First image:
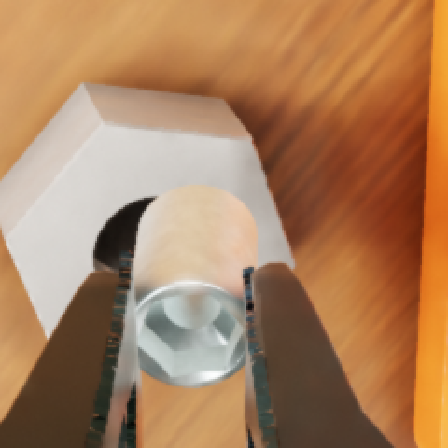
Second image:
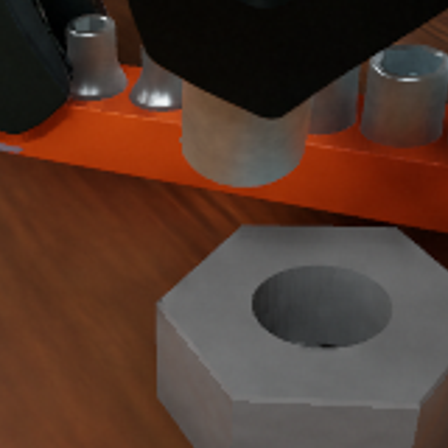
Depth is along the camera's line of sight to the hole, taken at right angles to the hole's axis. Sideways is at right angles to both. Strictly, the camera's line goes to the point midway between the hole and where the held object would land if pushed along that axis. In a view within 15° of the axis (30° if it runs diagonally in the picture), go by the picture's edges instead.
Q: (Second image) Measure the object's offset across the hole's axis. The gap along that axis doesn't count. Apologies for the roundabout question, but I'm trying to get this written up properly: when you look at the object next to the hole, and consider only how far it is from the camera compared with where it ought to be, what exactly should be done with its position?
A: Move it closer to the camera

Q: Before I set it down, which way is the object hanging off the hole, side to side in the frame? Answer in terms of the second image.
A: Left

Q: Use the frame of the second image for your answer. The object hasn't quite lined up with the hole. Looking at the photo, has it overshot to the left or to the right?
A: It has overshot to the left.

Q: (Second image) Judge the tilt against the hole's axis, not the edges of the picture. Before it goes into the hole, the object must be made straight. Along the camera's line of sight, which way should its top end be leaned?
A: Away from the camera

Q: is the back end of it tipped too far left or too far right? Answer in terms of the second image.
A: right

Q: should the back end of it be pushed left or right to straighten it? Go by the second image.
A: left

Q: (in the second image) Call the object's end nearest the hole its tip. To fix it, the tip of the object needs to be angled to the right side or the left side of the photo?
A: It needs to be angled to the right side.
